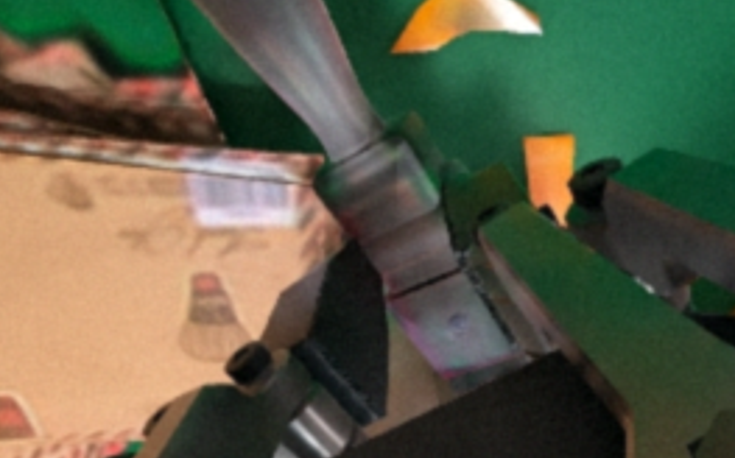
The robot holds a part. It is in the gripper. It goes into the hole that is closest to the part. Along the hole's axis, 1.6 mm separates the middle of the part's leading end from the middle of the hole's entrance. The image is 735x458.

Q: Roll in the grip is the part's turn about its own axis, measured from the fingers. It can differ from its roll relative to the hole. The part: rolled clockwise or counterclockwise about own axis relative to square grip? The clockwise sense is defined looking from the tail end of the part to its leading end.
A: clockwise

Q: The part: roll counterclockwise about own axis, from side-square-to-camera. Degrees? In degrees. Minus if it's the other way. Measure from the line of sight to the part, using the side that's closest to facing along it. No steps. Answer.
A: -24

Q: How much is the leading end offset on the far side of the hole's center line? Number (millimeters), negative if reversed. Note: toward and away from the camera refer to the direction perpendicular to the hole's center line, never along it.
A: -2.2

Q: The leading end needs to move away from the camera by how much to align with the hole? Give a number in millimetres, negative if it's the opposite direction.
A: 2.2

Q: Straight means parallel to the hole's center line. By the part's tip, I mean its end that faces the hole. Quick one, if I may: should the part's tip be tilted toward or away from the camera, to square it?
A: Away

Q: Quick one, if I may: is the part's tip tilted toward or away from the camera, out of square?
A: Toward

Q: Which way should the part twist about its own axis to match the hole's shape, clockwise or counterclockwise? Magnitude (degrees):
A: counterclockwise, 15°

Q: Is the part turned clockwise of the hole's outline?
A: Yes.
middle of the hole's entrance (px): [498, 334]
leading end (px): [492, 339]
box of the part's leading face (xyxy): [442, 298, 543, 382]
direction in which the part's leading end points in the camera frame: [0.50, 0.71, 0.50]
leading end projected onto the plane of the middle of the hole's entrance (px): [494, 342]
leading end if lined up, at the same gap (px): [496, 331]
